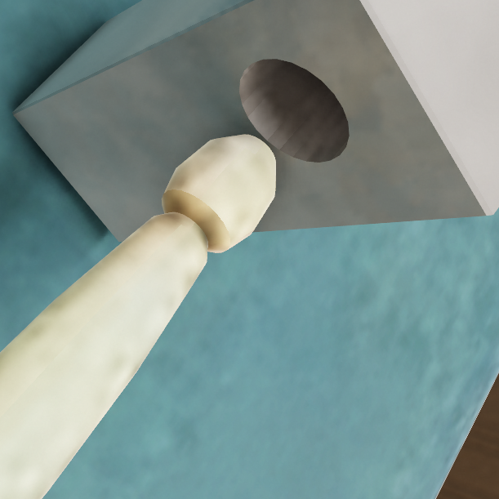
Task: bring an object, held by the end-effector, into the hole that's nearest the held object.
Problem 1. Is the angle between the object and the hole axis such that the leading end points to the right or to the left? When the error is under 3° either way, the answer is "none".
none

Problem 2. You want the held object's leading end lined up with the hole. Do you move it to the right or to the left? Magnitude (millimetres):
0.1 mm right

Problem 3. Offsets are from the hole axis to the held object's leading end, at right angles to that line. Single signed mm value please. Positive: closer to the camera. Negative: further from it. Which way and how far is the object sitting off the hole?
-8.7

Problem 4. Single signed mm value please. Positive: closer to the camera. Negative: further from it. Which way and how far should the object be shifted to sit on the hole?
8.7

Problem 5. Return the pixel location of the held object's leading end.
(261, 146)

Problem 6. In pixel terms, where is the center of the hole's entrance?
(292, 112)

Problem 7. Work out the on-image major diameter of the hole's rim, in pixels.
128

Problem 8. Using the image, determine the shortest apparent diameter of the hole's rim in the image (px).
81

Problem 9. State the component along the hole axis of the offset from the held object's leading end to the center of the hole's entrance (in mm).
1.1

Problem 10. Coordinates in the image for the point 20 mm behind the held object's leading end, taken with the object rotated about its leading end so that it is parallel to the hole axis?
(177, 242)

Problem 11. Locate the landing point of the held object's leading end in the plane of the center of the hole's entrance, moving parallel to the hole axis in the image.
(266, 141)

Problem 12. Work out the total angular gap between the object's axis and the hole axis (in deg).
0.6
